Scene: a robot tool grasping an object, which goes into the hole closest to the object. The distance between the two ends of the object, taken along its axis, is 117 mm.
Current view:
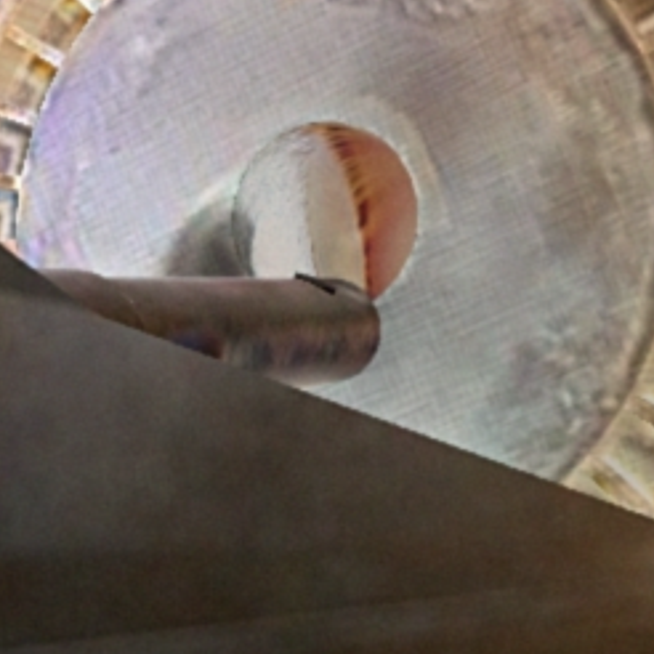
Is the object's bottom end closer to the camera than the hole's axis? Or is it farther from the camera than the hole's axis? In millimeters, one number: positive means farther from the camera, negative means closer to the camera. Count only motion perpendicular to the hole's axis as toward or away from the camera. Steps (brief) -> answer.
Leading end at (332, 329), hole at (323, 218)
Gap along the axis ≈ 2.9 mm
Pushed straight in, it lands at (340, 330)
Its miss has a component of 44.4 px closer to the camera
Scale that way ≈ 6.82 px/mm
Offset = 44.4 / 6.82 = 6.5 mm
So: -6.5

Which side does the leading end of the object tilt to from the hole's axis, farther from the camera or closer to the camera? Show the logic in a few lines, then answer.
If it were straight, the object would be seen about 21° from end-on
It's seen about 20° from end-on
Its rear end leans 21 - 20 = 1° closer to the camera, so its leading end points farther from the camera
So: Farther

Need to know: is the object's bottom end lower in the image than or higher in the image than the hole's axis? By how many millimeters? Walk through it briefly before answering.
Leading end at (332, 329), hole at (323, 218)
Gap along the axis ≈ 2.9 mm
Pushed straight in, it lands at (340, 330)
Its miss has a component of 104.6 px down in the image
Scale that way ≈ 7.3 px/mm
Offset = 104.6 / 7.3 = 14.3 mm
So: 14.3 mm lower

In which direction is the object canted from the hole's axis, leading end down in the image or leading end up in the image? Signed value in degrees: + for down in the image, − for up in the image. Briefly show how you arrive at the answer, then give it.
Leading end at (332, 329)
30 mm back along its center line: (244, 338)
If it were straight, that would be at (241, 315)
The difference has a component of 21.0 px down in the image
At about 8.78 px/mm, that's 21.0 / 8.78 = 2.4 mm
Its rear end leans asin(2.4 / 30) = 5° that way, so its leading end points up in the image
So: -5

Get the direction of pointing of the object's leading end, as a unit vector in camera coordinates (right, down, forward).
[0.28, 0.01, 0.96]
